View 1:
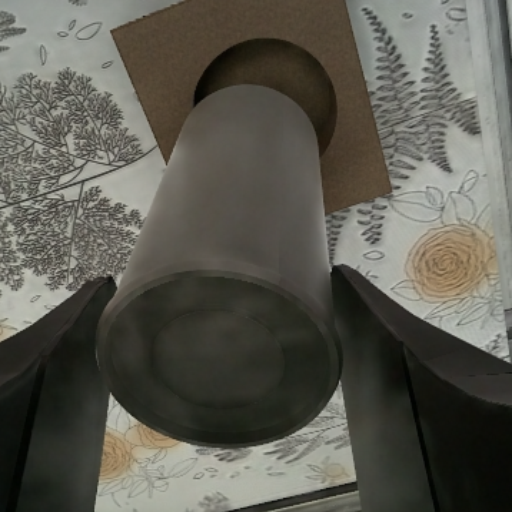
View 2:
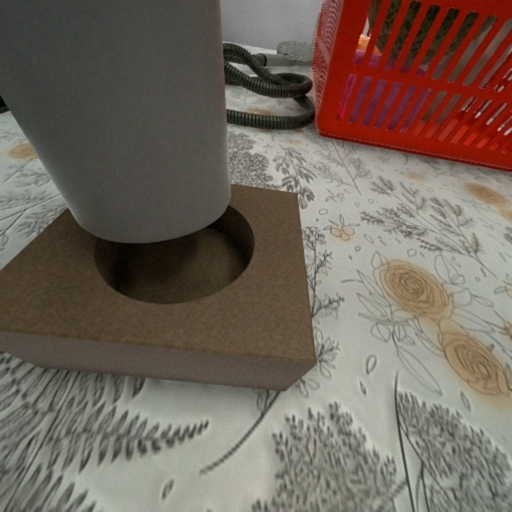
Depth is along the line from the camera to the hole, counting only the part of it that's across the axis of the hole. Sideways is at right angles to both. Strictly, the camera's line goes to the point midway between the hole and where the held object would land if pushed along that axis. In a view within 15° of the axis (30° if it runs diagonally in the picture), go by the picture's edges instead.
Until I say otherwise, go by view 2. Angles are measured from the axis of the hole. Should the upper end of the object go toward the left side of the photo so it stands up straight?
No
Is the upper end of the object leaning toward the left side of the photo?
Yes
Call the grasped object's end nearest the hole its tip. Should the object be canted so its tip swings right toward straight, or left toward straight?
Left
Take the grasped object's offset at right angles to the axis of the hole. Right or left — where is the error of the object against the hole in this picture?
Left
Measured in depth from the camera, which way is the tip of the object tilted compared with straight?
Toward the camera
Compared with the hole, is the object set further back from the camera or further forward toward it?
Further back
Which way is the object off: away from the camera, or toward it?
away
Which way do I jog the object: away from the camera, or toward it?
toward
